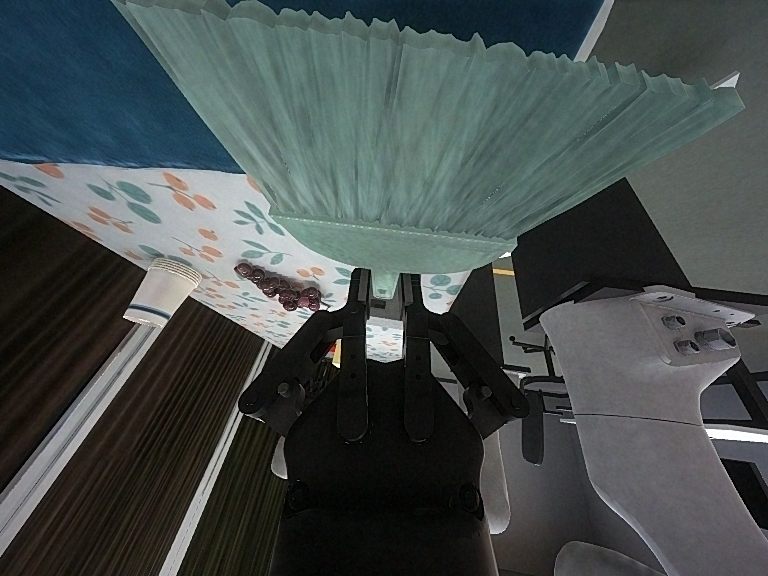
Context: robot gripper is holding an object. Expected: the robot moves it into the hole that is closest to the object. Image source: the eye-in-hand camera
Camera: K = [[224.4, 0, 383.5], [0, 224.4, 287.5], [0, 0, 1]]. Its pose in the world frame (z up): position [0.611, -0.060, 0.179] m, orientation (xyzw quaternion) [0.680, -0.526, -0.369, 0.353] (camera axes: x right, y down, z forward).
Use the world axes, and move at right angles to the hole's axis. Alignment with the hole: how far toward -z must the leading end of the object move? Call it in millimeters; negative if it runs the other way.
2.3
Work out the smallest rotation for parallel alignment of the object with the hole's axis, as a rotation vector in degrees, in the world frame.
[-1, 11, 0]
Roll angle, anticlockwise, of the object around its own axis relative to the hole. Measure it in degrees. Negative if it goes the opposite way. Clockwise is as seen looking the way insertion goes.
2
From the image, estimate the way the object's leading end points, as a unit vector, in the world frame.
[-0.98, -0.10, -0.20]
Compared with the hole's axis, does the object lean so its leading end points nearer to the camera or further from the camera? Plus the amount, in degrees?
11 degrees further
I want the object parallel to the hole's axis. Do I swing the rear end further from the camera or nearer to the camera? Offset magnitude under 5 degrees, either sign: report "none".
further
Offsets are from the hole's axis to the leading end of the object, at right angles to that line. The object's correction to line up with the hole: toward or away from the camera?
Away
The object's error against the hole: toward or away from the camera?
Toward
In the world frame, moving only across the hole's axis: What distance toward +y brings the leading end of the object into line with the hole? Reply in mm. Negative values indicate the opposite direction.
6.2
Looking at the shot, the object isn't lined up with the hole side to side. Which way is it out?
Right
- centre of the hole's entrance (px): (376, 303)
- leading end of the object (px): (383, 295)
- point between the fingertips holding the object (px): (385, 276)
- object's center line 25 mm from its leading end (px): (384, 287)
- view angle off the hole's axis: 24 degrees
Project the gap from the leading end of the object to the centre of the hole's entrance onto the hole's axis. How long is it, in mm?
Can't tell exactly at this size: roughly 10 to 35 mm. A closer look would help.
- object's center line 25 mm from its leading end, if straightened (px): (385, 282)
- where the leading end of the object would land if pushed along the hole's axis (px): (381, 306)
